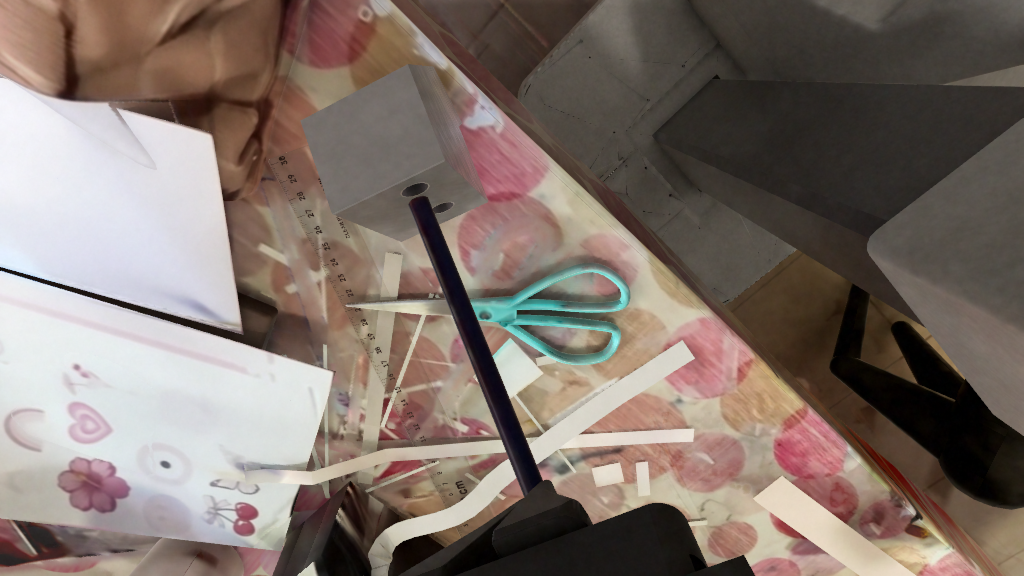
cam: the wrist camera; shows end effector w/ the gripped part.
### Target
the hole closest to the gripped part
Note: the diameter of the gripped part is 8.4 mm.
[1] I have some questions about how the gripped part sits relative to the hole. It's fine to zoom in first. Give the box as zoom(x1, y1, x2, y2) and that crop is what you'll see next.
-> zoom(380, 180, 490, 290)
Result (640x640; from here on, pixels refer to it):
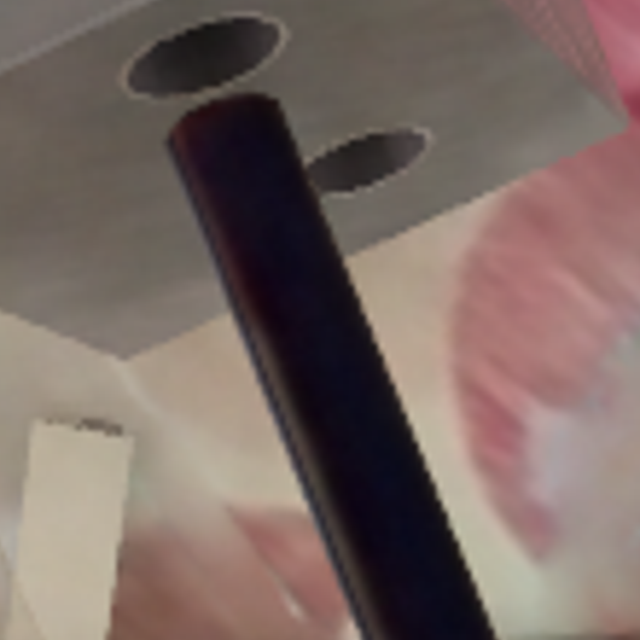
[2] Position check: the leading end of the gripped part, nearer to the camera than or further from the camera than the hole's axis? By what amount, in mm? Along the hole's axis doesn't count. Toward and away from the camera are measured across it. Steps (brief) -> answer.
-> Leading end at [220, 120], hole at [204, 58]
Gap along the axis ≈ 5.8 mm
Pushed straight in, it lands at [191, 42]
Its miss has a component of 18.5 px nearer to the camera
Scale that way ≈ 5.96 px/mm
Offset = 18.5 / 5.96 = 3.1 mm
Final answer: 3.1 mm nearer
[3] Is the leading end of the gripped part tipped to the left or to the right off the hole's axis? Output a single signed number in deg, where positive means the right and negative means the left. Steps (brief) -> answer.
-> Leading end at [220, 120]
30 mm back along its center line: [382, 522]
If it were straight, that would be at [372, 529]
The difference has a component of 11.1 px to the right
At about 15.42 px/mm, that's 11.1 / 15.42 = 0.7 mm
Its tail end leans asin(0.7 / 30) = 1° that way, so its leading end points to the left
Final answer: -1
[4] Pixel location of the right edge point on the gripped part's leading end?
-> [279, 98]
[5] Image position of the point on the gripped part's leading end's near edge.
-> [211, 96]
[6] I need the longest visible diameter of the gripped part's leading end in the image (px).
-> 123
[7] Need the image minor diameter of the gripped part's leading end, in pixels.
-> 50
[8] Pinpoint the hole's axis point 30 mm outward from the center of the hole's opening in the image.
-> [353, 457]
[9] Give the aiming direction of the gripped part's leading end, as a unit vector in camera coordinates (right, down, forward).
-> [-0.38, -0.90, 0.18]
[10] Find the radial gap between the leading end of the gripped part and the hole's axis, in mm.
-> 3.1
